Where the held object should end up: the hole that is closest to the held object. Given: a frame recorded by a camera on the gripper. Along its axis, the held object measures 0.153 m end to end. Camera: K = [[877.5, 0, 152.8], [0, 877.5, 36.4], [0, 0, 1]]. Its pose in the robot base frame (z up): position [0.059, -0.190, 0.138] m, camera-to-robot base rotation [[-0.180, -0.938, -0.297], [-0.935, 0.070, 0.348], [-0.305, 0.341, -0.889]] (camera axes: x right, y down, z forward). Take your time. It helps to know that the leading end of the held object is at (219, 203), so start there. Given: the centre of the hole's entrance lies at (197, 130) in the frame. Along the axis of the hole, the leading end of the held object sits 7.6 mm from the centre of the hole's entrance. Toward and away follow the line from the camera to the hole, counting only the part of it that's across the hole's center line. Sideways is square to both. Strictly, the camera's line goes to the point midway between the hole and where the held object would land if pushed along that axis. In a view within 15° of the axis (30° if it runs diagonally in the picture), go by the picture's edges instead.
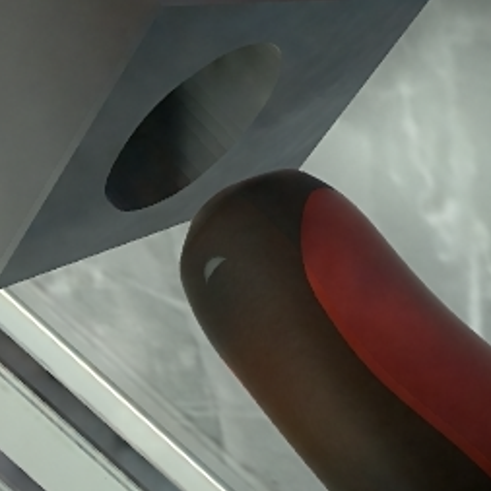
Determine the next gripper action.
Move the held object 3.6 mm right. Then push it straight in.
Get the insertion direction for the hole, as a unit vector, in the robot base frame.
[0.57, 0.69, -0.44]
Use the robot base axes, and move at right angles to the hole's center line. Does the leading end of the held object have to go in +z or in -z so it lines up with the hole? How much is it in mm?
-z, 1.8 mm
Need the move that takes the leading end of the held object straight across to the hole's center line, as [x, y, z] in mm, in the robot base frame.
[1.7, -2.6, -1.8]
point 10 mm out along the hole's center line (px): (259, 196)
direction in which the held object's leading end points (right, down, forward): [-0.63, -0.65, 0.43]
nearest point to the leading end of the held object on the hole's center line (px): (244, 180)
